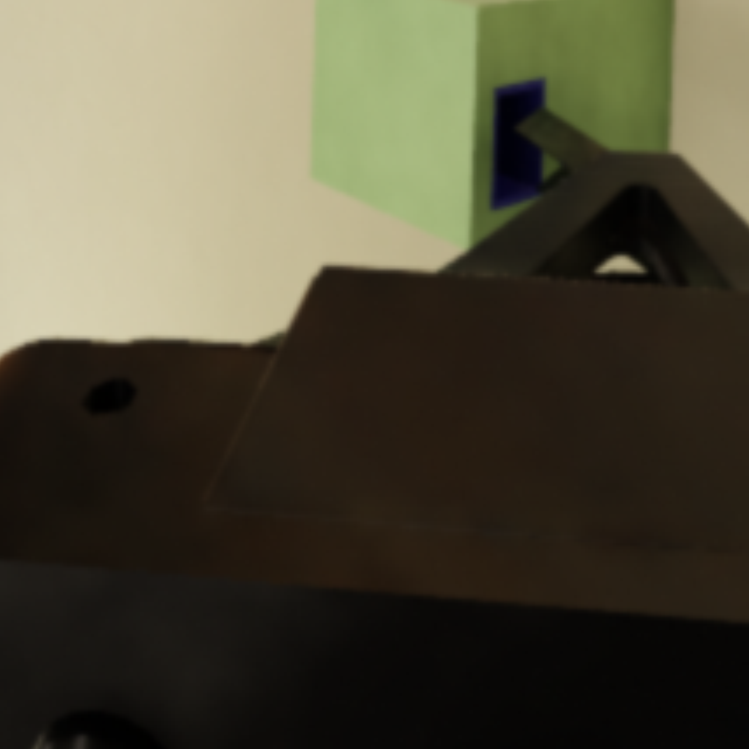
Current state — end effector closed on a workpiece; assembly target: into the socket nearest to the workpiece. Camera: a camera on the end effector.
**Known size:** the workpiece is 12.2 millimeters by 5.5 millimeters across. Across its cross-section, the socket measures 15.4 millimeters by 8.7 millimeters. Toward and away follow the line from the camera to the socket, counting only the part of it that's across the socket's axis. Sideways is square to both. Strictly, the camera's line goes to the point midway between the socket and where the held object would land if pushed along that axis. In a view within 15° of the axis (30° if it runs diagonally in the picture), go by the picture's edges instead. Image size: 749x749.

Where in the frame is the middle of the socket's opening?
(518, 143)
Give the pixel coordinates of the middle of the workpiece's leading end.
(539, 148)
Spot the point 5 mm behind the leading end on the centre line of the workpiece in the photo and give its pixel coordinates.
(560, 162)
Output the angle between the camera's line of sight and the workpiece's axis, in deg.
46.7
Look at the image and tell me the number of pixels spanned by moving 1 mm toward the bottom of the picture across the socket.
7.0
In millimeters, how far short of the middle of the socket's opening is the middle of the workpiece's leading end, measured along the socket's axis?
4.0 mm
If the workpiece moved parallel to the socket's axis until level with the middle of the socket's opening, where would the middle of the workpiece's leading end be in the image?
(520, 141)
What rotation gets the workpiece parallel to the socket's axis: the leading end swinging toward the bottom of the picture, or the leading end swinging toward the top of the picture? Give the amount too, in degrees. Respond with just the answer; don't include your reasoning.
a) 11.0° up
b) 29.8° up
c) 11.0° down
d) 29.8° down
c
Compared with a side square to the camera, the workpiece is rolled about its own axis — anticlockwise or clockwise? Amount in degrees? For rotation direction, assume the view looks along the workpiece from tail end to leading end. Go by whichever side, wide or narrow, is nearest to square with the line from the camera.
26.2° clockwise
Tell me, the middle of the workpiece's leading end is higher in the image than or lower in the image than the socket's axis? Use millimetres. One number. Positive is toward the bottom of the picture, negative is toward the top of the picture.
-0.3
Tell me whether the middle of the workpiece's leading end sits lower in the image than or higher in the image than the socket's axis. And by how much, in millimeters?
0.3 mm higher
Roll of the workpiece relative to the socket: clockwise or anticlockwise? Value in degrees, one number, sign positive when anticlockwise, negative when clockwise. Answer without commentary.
29.5
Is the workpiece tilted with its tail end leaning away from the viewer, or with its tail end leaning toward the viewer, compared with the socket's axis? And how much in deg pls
0.7° toward
